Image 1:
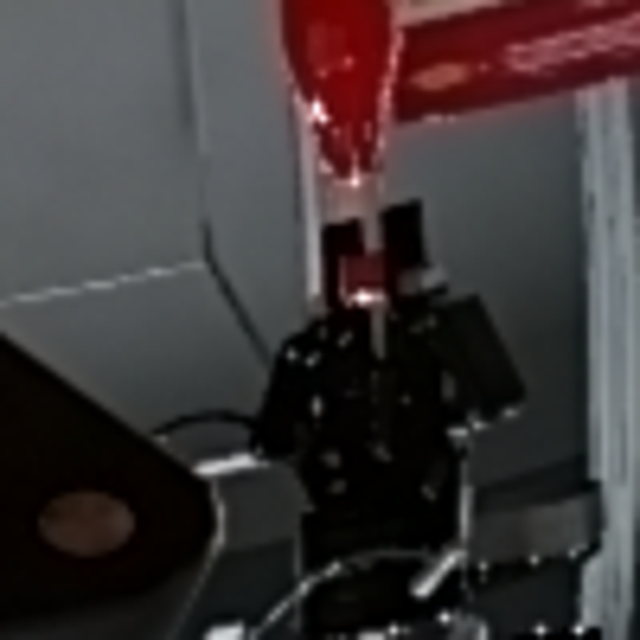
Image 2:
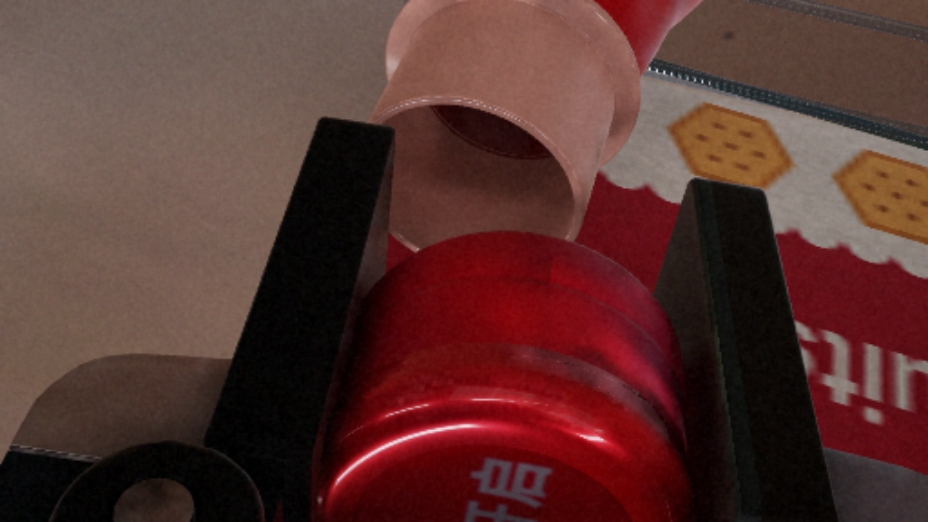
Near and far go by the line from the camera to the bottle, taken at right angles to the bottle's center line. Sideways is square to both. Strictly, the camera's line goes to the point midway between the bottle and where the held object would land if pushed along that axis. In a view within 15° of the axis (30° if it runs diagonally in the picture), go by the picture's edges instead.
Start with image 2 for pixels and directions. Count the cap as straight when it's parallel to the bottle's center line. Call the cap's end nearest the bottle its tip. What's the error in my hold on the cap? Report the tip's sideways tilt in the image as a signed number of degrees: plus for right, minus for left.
-6°

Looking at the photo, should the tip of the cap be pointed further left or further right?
It should be pointed further right.

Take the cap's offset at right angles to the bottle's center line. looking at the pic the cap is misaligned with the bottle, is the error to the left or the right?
to the right

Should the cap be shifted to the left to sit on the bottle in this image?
Yes

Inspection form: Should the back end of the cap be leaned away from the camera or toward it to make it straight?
The back end should be leaned 14° away from the camera.

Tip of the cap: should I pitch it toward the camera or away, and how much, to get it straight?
Toward, 14°
